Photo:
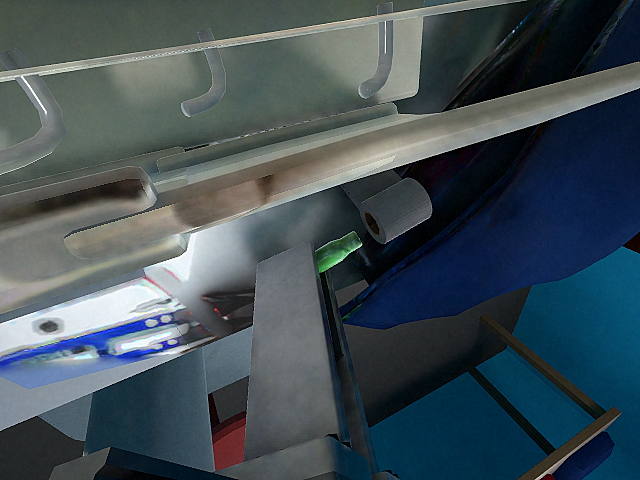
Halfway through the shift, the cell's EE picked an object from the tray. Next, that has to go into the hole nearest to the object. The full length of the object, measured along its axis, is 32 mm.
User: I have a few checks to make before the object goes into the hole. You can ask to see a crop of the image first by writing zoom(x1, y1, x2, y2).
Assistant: zoom(320, 200, 420, 300)
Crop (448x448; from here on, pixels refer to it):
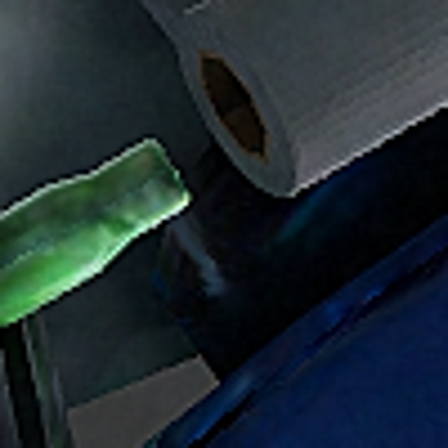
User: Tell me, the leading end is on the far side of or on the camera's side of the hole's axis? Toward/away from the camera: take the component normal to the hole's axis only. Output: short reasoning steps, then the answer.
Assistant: Leading end at x=173, y=168, hole at x=233, y=105
Gap along the axis ≈ 6.4 mm
Pushed straight in, it lands at x=222, y=140
Its miss has a component of 26.4 px away from the camera
Scale that way ≈ 3.01 px/mm
Offset = 26.4 / 3.01 = 8.8 mm
Answer: Far side
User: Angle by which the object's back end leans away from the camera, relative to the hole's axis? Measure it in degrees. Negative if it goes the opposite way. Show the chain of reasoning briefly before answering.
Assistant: If it were straight, the object would be seen about 75° from end-on
It's seen about 91° from end-on
Its back end leans 91 - 75 = 16° away from the camera, so its leading end points towards the camera
Answer: 16
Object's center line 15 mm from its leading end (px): x=55, y=239
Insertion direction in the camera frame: [0.86, -0.48, 0.15]
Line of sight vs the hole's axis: 71°
